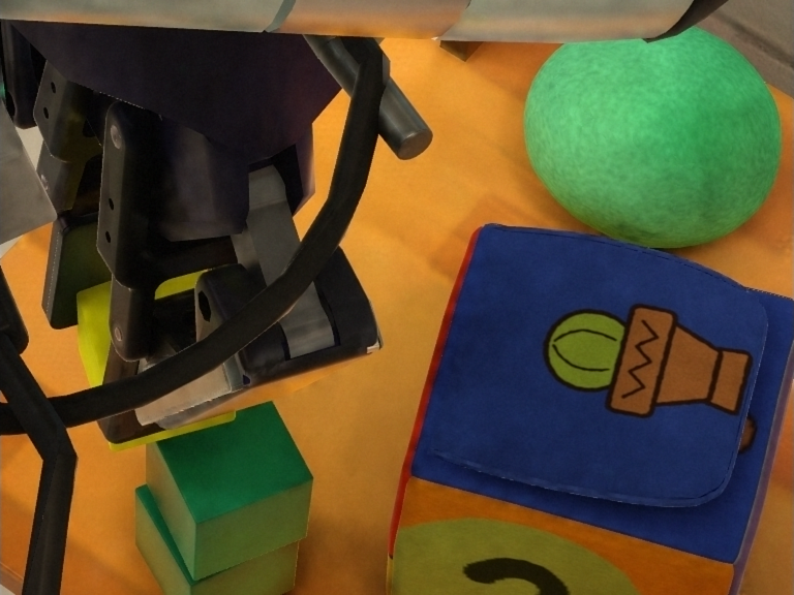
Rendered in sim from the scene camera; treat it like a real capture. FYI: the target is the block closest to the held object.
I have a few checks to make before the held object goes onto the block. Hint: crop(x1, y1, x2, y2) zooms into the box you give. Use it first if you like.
crop(0, 145, 450, 595)
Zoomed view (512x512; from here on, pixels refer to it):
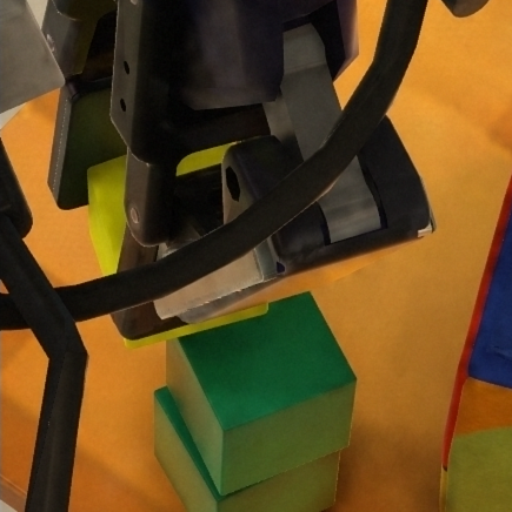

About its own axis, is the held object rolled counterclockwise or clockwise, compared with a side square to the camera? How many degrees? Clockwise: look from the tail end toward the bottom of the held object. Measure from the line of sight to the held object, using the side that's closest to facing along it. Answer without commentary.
Counterclockwise, 15°

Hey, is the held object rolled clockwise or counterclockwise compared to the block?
Clockwise

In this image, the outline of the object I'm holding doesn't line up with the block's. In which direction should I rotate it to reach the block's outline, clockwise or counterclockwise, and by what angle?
Counterclockwise, 7°.

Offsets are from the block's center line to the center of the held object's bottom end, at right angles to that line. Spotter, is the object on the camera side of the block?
No

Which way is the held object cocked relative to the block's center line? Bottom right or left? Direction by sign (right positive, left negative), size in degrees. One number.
1

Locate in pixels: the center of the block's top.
[261, 345]

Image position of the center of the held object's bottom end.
[178, 272]

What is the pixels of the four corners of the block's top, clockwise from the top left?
[164, 312], [298, 262], [359, 379], [223, 432]

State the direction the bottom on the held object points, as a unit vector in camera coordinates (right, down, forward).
[-0.07, 0.54, 0.84]

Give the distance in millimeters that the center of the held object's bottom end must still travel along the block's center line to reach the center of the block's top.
8.0 mm

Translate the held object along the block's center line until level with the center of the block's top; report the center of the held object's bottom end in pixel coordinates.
[178, 293]
